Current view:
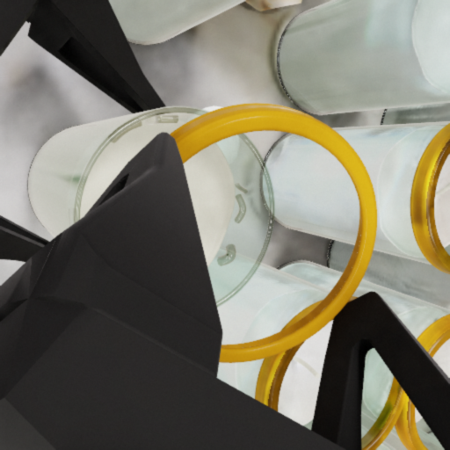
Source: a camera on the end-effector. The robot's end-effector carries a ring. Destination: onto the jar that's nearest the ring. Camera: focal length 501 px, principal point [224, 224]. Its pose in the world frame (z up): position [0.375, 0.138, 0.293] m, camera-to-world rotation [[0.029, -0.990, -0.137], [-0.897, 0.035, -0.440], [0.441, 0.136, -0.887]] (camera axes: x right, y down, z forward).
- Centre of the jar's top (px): [184, 216]
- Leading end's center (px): [247, 236]
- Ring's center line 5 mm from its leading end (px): [253, 243]
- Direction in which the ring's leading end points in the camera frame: [-0.29, -0.36, 0.89]
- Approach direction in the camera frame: [-0.44, -0.14, 0.89]
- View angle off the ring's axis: 30°
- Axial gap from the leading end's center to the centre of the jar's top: 26 mm
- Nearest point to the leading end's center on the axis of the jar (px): [218, 227]
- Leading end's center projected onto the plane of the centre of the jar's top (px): [210, 224]
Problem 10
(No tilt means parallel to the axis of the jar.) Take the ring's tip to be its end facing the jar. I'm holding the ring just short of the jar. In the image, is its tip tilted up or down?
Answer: Up
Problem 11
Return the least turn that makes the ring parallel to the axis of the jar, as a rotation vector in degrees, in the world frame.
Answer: [8, 13, 0]
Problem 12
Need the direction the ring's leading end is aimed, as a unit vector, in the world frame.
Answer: [0.22, -0.14, -0.96]
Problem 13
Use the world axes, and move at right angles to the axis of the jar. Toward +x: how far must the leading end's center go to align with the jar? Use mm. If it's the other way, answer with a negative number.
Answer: 3
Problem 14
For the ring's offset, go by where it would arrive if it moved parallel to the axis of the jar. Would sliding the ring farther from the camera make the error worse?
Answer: Yes
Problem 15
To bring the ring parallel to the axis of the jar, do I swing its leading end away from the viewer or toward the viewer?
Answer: Toward
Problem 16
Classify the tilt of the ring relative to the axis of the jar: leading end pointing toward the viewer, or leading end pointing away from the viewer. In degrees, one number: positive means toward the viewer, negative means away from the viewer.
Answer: -4
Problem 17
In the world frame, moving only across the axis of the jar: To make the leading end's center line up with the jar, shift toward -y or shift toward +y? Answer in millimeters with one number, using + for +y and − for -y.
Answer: 10
